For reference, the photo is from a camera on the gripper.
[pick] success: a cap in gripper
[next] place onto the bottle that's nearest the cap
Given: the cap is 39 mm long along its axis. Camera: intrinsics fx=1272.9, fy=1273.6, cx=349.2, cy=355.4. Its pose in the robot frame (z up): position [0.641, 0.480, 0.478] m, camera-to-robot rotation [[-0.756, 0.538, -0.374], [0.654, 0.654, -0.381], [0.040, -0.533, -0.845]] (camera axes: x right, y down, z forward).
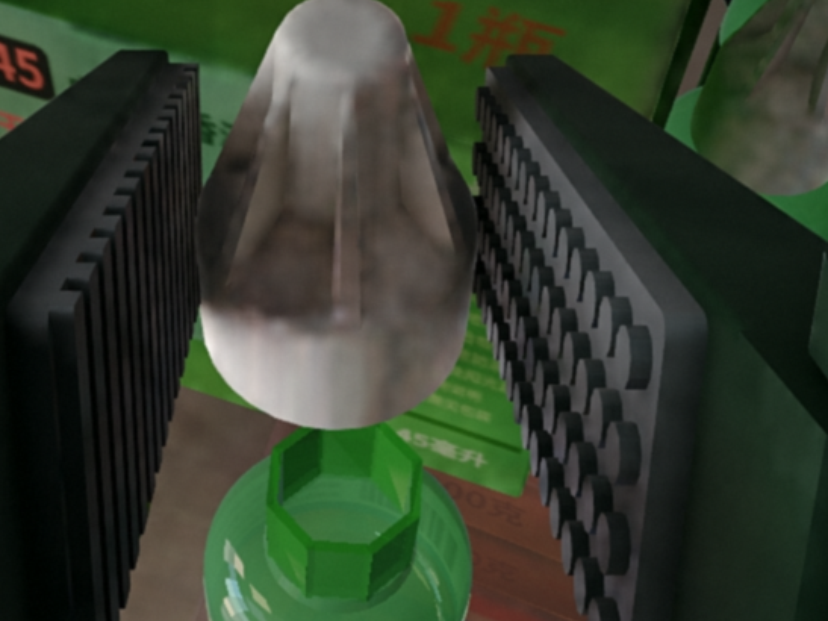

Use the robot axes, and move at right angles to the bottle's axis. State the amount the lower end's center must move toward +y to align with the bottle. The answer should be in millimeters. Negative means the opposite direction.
0
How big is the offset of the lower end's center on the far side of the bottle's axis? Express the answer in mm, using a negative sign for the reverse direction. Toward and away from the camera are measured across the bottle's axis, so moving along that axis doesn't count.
-2
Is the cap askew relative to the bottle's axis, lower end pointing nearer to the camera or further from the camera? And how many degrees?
further, 1 deg
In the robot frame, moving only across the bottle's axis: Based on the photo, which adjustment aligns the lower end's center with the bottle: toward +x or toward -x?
-x
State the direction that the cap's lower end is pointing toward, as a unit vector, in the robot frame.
[-0.02, 0.00, -1.00]
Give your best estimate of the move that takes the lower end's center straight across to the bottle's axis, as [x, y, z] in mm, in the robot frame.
[-3.4, 0.1, 0.0]
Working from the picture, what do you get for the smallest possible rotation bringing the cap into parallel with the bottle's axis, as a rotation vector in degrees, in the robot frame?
[0, -1, 0]
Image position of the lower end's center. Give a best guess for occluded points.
[334, 313]
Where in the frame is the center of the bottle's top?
[345, 481]
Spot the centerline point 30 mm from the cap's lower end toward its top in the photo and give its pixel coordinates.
[340, 113]
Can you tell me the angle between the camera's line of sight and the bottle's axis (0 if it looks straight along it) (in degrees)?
27 deg
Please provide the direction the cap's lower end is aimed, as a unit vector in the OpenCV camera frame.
[-0.03, 0.52, 0.85]
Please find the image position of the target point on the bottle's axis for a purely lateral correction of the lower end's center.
[360, 296]
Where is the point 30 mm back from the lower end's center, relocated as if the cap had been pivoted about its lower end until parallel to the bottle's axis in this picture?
[345, 109]
